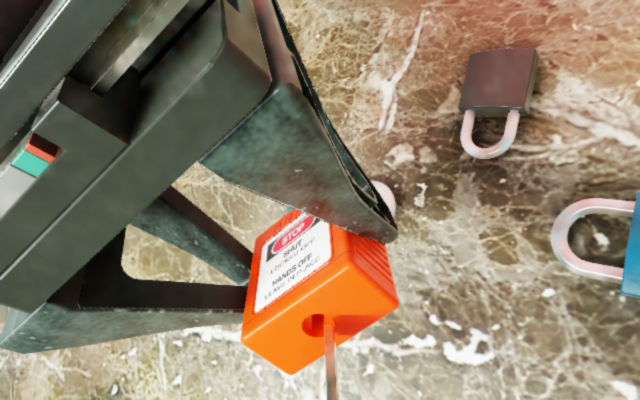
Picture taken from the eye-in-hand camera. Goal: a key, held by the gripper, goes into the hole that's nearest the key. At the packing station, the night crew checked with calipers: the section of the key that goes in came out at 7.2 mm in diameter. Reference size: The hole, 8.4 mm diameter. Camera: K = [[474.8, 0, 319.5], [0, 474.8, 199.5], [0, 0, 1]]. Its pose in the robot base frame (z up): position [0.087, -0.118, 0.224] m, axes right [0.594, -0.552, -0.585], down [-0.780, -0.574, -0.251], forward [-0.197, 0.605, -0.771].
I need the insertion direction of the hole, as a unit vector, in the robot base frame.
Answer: [0.22, 0.83, -0.51]
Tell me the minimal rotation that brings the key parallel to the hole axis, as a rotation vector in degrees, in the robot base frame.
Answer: [3, -2, -2]
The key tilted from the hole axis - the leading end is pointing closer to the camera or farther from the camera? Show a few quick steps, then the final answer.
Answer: If it were straight, the key would be seen about 46° from end-on
It's seen about 43° from end-on
Its tail end leans 46 - 43 = 3° closer to the camera, so its leading end points farther from the camera
=> farther
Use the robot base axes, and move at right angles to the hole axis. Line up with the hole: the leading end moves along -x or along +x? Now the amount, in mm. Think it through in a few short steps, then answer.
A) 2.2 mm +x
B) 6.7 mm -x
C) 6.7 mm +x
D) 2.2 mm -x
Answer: Move right ≈ -2.9 mm, along [0.63, -0.52, -0.58]
Move farther from the camera ≈ 0.5 mm, along [-0.75, -0.19, -0.64]
x: -2.9 × 0.63 + 0.5 × -0.75 = -2.2 mm
=> D
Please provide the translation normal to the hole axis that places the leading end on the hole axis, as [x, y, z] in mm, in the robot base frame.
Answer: [-2.1, 1.4, 1.4]
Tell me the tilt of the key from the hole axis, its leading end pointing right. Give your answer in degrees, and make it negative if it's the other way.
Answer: 0
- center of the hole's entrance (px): (318, 325)
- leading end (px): (329, 327)
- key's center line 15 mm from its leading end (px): (331, 373)
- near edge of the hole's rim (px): (317, 313)
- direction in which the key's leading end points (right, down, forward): [-0.02, -0.46, 0.89]
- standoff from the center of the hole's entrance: 1.1 mm
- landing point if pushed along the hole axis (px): (329, 323)
